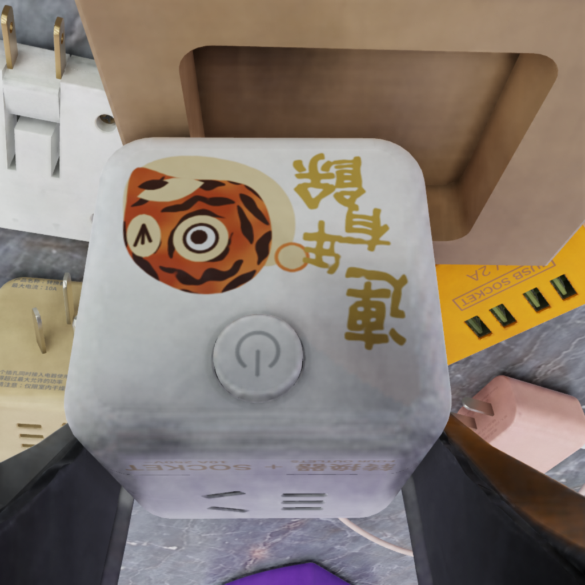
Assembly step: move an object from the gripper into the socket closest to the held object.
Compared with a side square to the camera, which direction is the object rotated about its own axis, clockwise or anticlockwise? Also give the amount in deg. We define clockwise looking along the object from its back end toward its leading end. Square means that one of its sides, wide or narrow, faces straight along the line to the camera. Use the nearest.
Anticlockwise, 1.7 degrees
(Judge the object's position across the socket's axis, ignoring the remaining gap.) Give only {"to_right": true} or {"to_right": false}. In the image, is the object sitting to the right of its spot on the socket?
{"to_right": false}
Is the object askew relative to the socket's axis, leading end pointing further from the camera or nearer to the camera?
Further
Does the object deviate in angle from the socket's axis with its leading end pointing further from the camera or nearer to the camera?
Further
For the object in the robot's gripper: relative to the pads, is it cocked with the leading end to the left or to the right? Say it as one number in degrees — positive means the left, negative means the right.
+0.1
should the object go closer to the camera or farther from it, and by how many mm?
closer to the camera, 13.2 mm
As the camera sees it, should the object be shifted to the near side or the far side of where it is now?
the near side
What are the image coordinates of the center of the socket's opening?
[351, 165]
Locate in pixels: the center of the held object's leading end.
[266, 218]
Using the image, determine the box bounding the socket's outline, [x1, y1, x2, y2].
[173, 44, 571, 241]
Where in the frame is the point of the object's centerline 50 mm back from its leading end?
[262, 449]
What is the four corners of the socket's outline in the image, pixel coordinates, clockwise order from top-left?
[173, 44], [571, 54], [464, 241], [207, 237]
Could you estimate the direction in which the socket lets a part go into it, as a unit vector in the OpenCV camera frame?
[0.00, -0.92, 0.40]
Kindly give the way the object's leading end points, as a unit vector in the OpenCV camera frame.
[-0.01, -0.88, 0.47]
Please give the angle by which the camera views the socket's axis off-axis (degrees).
55.6 degrees
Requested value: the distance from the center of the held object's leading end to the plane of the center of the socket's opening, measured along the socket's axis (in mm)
4.3 mm
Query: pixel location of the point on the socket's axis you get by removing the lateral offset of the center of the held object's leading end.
[352, 183]
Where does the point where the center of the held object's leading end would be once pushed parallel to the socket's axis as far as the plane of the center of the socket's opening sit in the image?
[266, 201]
